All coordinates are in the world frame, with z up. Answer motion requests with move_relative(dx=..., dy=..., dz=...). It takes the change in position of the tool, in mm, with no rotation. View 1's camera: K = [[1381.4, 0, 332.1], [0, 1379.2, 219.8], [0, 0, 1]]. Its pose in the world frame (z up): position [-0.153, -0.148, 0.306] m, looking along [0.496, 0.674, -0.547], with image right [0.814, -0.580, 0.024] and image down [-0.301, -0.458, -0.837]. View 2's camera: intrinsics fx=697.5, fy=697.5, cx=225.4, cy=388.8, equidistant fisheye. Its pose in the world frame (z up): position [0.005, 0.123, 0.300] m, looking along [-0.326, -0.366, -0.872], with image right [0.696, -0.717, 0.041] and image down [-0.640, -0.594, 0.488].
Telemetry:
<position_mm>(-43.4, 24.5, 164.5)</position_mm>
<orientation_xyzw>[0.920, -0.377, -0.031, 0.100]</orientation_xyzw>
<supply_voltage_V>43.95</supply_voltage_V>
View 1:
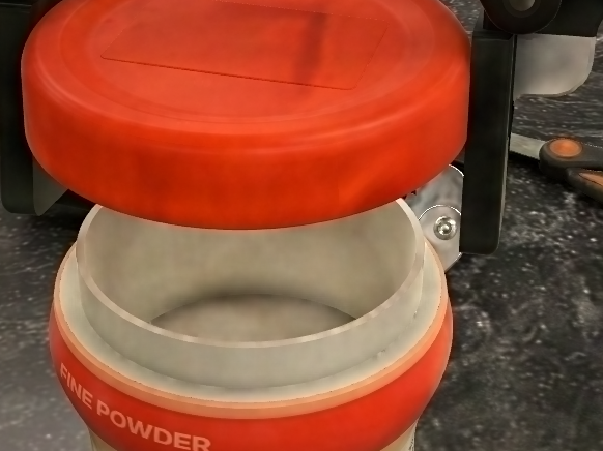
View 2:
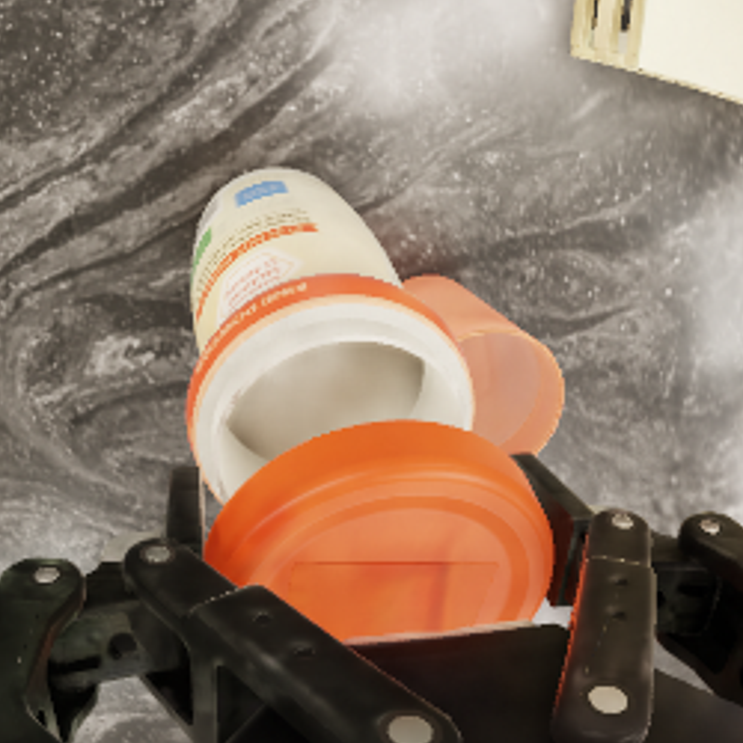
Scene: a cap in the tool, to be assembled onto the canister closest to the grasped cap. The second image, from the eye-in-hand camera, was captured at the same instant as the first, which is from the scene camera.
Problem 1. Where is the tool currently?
(-43.4, 24.5, 164.5)
